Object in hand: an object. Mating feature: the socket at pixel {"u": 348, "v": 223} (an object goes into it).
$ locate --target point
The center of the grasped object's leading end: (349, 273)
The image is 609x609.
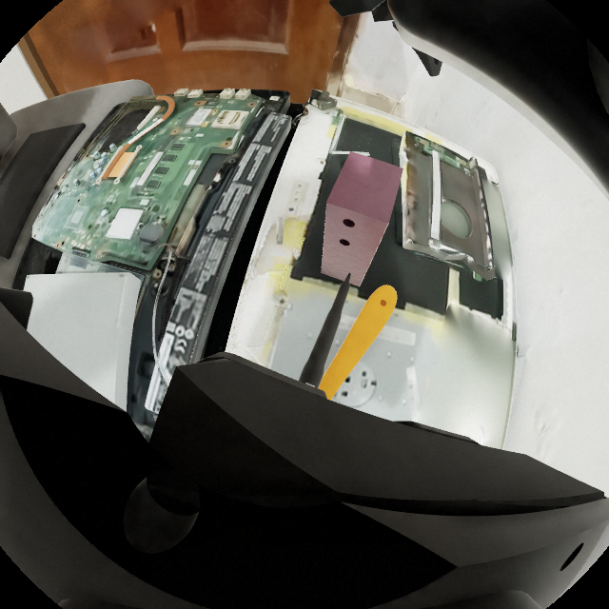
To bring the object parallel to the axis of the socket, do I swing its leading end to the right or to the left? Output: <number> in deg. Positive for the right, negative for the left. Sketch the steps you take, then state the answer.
Leading end at (349, 273)
50 mm back along its center line: (313, 371)
If it were straight, that would be at (312, 371)
The difference has a component of 0.1 px to the left
At about 2.3 px/mm, that's 0.1 / 2.3 = 0.0 mm
Its rear end leans asin(0.0 / 50) = 0° that way
Answer: 0

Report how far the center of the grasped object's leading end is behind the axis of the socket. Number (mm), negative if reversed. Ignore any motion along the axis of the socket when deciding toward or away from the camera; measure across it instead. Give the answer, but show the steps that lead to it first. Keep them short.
Leading end at (349, 273), socket at (348, 223)
Gap along the axis ≈ 15.2 mm
Pushed straight in, it lands at (358, 248)
Its miss has a component of 20.1 px away from the viewer
Scale that way ≈ 1.11 px/mm
Offset = 20.1 / 1.11 = 18.1 mm
Answer: 18.1

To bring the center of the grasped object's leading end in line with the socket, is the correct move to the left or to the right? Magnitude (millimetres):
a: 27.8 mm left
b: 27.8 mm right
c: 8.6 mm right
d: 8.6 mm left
d

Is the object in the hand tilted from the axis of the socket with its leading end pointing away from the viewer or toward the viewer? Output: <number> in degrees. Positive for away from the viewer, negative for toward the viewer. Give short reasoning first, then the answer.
If it were straight, the object would be seen about 65° from end-on
It's seen about 61° from end-on
Its rear end leans 65 - 61 = 4° toward the viewer, so its leading end points away from the viewer
Answer: 4
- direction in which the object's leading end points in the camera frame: [0.36, -0.87, 0.34]
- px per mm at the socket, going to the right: 2.2
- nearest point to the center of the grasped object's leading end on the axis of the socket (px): (338, 250)
